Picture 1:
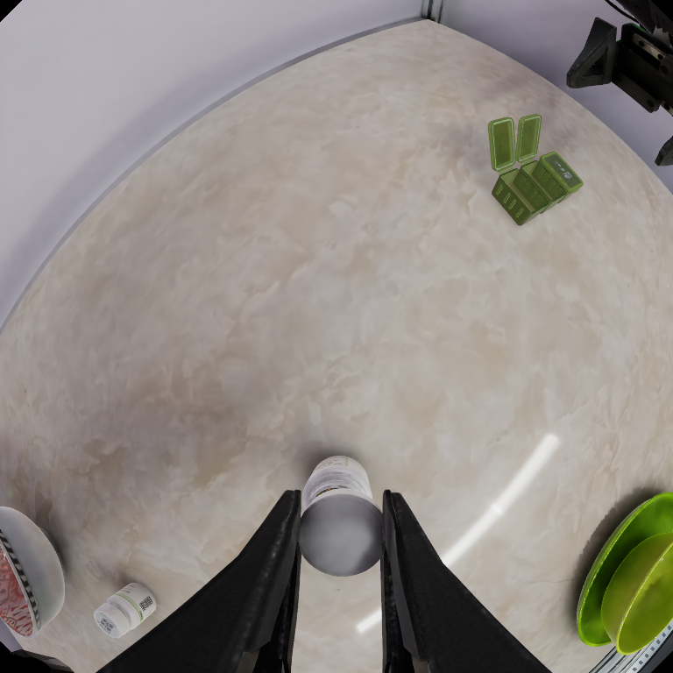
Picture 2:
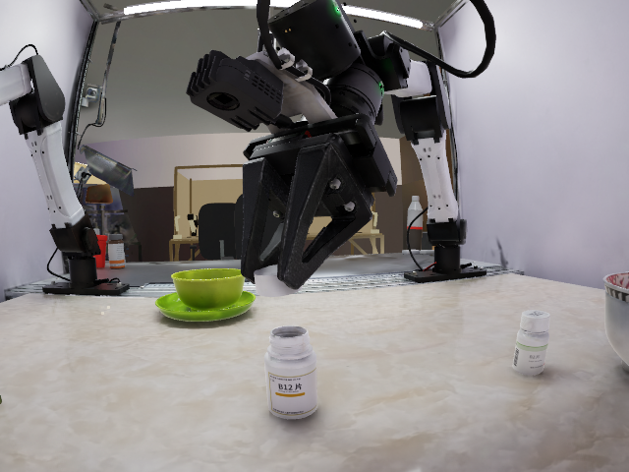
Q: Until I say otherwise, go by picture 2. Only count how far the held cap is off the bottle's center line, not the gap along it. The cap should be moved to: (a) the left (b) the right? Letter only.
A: b
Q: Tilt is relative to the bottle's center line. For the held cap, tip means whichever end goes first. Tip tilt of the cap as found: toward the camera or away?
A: As found, the tip is tilted 5° away from the camera.
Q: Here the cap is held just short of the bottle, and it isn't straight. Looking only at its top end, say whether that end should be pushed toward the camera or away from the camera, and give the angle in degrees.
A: Away from the camera, 5°
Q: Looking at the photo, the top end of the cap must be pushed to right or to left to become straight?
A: right
